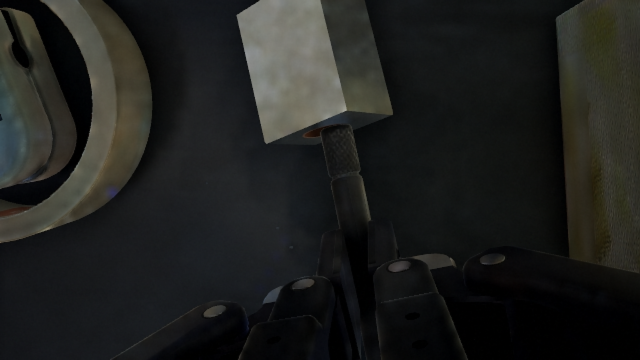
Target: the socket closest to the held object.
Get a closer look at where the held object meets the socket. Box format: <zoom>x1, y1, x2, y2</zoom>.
<zoom>230, 60, 410, 240</zoom>
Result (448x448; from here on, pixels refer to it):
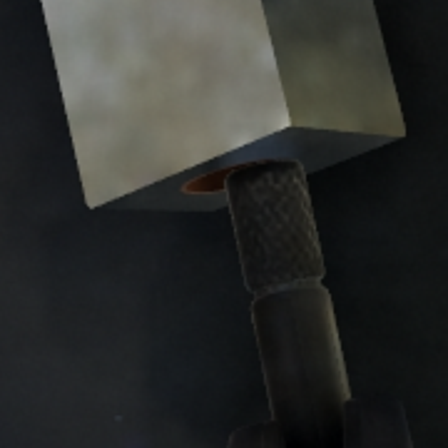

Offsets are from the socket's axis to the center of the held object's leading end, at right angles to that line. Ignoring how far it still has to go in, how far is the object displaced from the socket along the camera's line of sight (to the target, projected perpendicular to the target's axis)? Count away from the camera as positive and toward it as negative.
-8.3 mm

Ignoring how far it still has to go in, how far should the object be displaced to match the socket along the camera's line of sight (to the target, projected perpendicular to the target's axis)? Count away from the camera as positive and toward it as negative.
+8.3 mm

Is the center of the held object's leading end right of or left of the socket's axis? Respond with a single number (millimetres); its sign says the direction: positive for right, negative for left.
2.8

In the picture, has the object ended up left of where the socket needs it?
No

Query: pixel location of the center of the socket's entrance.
(239, 176)

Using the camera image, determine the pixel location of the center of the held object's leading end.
(262, 167)

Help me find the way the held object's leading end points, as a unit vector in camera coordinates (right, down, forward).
[-0.20, -0.98, 0.07]

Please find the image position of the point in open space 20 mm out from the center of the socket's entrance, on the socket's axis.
(277, 337)

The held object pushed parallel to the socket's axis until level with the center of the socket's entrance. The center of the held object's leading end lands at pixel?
(259, 156)
